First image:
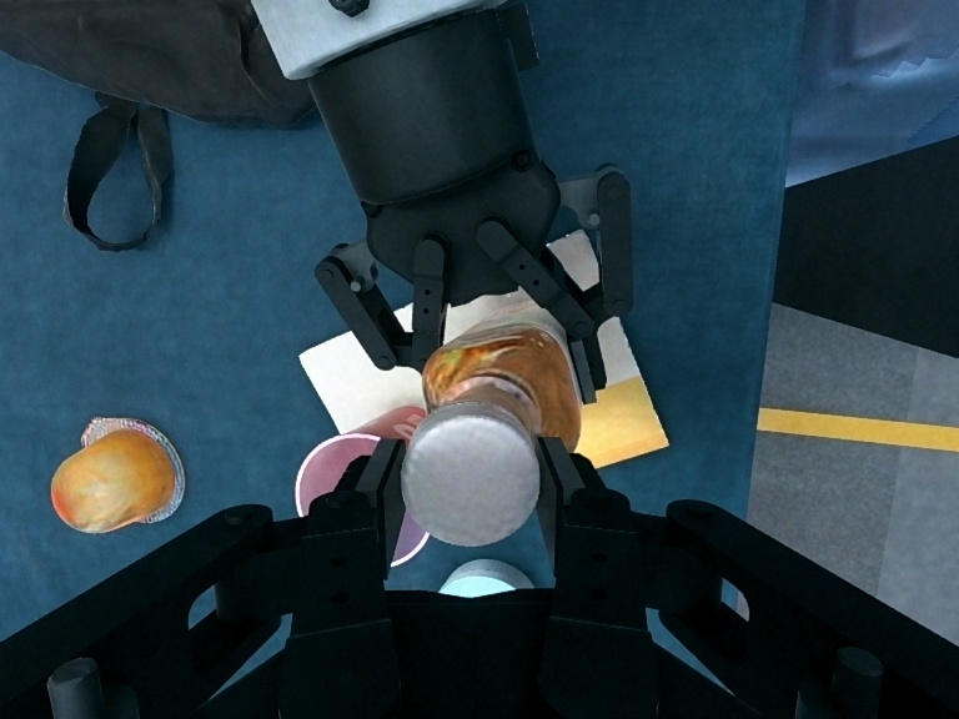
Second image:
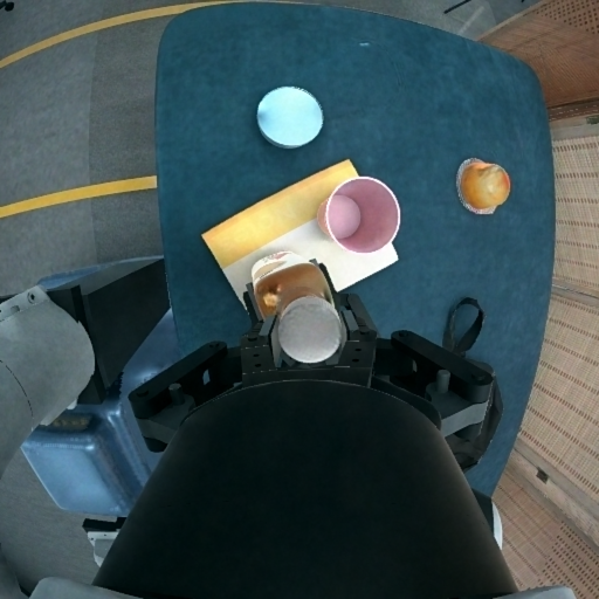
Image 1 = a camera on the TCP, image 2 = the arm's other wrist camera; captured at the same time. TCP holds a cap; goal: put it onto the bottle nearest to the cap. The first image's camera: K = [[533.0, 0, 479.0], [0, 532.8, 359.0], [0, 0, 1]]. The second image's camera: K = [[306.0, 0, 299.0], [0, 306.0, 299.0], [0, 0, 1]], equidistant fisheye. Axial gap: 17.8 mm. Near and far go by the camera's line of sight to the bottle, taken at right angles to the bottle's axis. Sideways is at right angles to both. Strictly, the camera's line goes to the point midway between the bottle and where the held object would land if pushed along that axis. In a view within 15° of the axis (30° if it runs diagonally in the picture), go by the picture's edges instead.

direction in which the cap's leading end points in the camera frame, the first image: [-0.02, -0.20, 0.98]
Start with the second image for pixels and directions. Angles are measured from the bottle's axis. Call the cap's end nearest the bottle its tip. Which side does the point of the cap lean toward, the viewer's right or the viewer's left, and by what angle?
The viewer's right, 12.3°
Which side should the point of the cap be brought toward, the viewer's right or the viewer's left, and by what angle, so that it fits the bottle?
The viewer's left, 12.3°
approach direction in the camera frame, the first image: [0.20, -0.20, 0.96]
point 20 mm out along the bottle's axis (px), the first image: (468, 463)
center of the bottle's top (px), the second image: (304, 317)
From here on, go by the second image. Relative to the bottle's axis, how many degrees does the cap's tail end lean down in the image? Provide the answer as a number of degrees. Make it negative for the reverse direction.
+1.4
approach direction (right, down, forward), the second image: [-0.18, -0.24, 0.95]
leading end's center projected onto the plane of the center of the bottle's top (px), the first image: (482, 440)
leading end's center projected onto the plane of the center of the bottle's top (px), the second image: (304, 316)
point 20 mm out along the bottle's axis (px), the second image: (311, 326)
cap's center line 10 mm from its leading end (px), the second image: (310, 330)
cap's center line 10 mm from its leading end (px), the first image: (470, 473)
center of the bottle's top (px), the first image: (481, 439)
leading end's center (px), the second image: (310, 325)
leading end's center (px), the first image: (470, 460)
